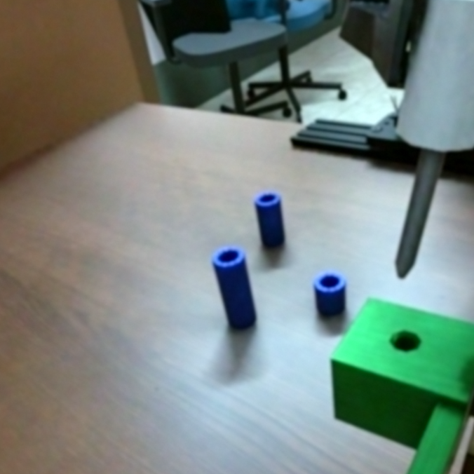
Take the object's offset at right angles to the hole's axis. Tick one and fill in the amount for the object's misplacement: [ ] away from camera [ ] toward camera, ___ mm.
Toward camera, 5.8 mm
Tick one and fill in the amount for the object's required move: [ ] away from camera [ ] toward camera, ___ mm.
Away from camera, 5.8 mm
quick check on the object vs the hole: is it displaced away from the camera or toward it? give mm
toward the camera, 5.8 mm
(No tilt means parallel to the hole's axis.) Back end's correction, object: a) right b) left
b
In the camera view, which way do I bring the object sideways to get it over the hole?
To the right
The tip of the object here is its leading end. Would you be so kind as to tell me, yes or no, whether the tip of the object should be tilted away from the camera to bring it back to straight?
Yes
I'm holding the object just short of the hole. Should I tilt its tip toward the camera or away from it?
Away from the camera.
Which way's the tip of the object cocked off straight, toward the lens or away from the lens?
Toward
